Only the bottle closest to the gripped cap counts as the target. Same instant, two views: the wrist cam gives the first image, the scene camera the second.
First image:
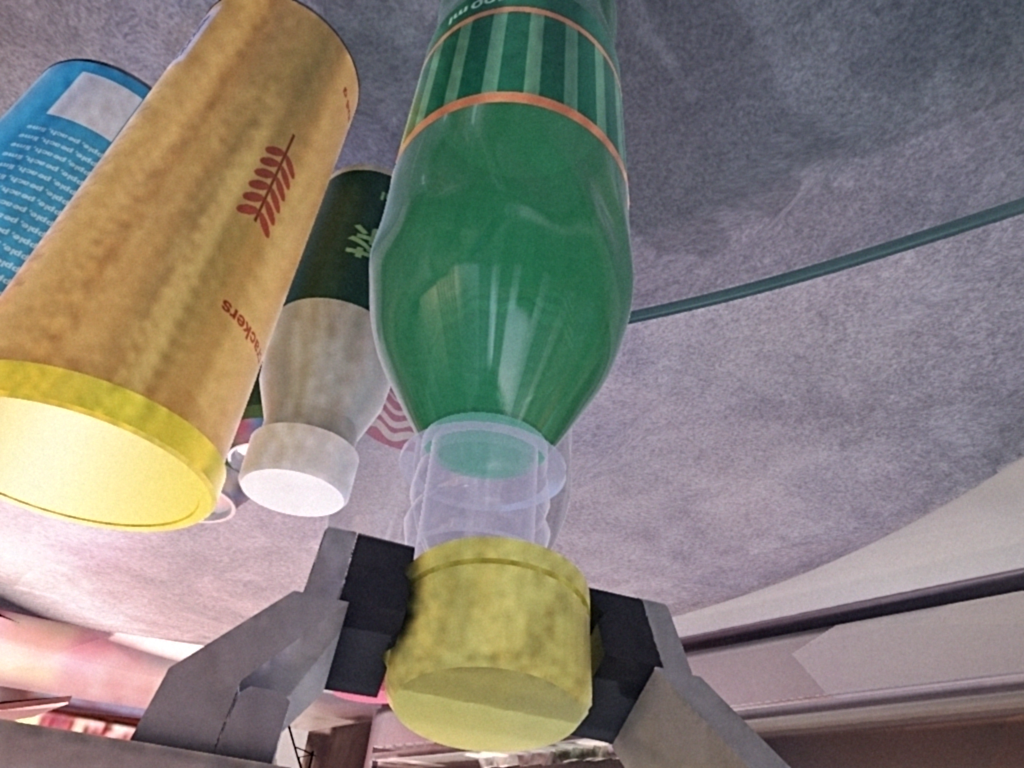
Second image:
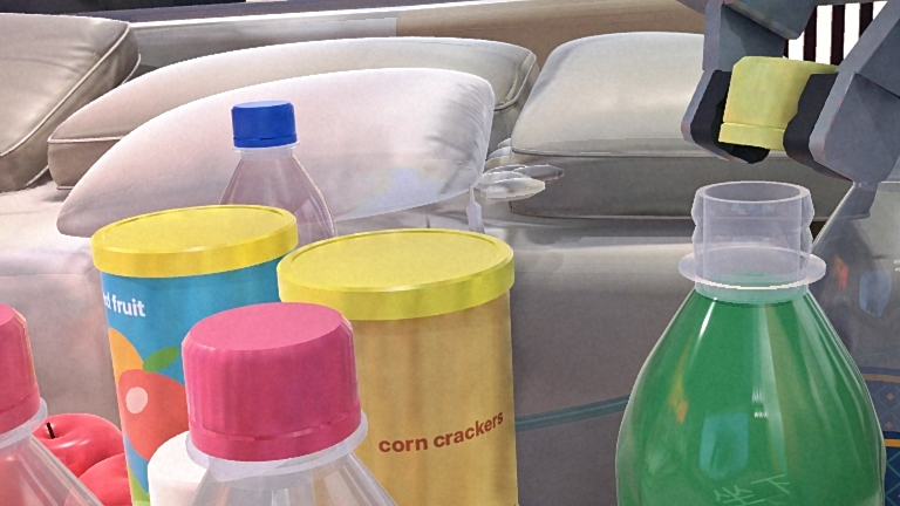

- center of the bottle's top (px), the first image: (474, 555)
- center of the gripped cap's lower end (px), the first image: (495, 594)
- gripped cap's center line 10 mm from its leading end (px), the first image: (491, 651)
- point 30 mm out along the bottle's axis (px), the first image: (455, 740)
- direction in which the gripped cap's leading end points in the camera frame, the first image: [0.05, -0.64, 0.77]
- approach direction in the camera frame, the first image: [0.06, -0.80, 0.60]
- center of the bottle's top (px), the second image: (752, 191)
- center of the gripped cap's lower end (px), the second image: (787, 151)
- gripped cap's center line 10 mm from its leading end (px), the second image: (796, 107)
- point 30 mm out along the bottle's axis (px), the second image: (754, 59)
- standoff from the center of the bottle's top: 9.0 mm
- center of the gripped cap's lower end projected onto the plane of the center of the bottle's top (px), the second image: (786, 190)
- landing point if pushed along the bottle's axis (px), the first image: (499, 543)
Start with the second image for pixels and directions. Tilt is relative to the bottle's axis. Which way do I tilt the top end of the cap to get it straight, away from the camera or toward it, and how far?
Toward the camera, 9.9 degrees
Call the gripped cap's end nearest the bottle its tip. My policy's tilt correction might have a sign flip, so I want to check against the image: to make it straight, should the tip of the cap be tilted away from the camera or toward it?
The tip should be tilted away from the camera.
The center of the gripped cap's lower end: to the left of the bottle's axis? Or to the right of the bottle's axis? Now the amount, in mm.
7.6 mm right
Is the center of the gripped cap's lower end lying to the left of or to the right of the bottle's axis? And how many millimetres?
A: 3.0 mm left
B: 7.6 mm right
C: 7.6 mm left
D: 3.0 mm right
B
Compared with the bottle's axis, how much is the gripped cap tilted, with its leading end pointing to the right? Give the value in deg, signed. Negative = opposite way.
-9.3
